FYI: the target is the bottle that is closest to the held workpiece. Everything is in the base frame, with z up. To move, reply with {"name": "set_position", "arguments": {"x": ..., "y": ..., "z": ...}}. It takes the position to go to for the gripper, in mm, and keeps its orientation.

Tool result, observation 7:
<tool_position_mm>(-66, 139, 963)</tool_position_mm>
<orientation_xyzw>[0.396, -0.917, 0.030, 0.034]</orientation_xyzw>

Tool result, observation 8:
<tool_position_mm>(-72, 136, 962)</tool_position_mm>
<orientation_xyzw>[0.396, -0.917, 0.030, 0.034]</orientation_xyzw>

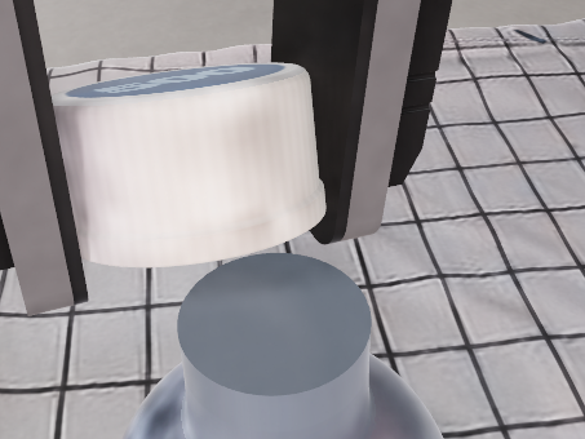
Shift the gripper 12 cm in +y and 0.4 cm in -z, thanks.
{"name": "set_position", "arguments": {"x": -72, "y": 256, "z": 958}}
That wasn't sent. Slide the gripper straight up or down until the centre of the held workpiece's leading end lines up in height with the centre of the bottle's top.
{"name": "set_position", "arguments": {"x": -72, "y": 136, "z": 950}}
